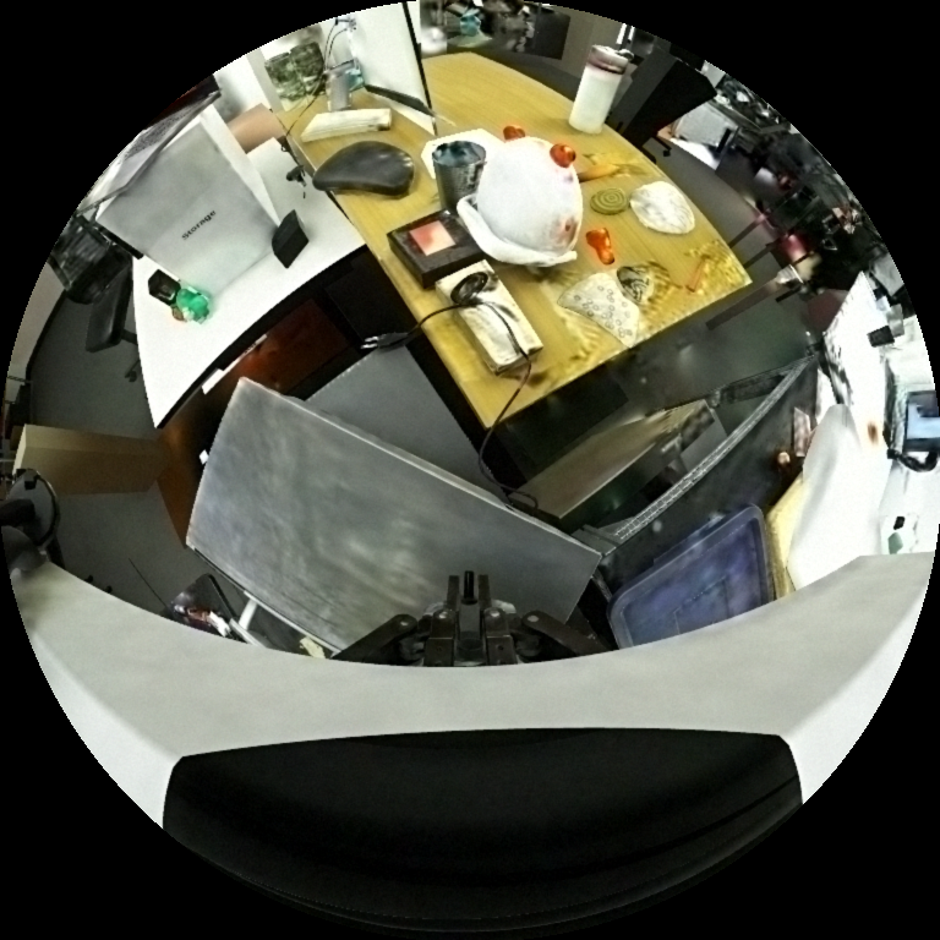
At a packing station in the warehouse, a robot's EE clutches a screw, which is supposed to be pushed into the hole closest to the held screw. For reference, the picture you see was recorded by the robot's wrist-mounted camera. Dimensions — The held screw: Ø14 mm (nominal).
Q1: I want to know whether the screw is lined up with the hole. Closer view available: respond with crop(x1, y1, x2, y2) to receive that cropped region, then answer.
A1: crop(370, 520, 540, 690)
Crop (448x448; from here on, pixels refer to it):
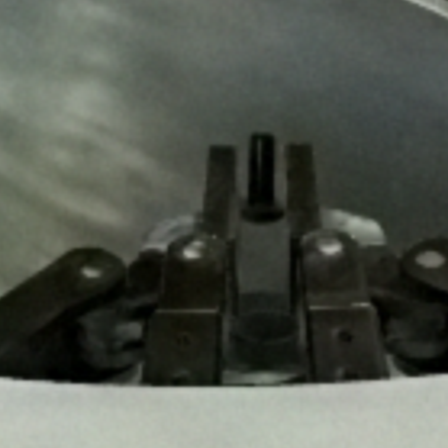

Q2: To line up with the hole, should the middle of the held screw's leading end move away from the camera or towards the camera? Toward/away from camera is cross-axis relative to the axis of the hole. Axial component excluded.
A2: Away

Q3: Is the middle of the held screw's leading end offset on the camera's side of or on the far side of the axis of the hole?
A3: Camera's side

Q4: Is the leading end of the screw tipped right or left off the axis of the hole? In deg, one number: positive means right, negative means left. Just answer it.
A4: 0
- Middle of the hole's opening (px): [267, 325]
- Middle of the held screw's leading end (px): [260, 221]
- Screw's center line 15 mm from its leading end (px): [261, 161]
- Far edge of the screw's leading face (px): [260, 214]
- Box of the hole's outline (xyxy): [236, 311, 298, 340]
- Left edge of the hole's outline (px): [236, 325]
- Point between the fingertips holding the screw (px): [261, 180]
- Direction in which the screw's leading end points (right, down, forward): [-0.02, 0.99, -0.12]
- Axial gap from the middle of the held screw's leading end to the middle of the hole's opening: 34.4 mm
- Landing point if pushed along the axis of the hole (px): [258, 343]
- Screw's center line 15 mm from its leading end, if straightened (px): [261, 163]
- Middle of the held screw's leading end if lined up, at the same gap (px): [269, 207]
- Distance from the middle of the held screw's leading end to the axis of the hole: 9.8 mm
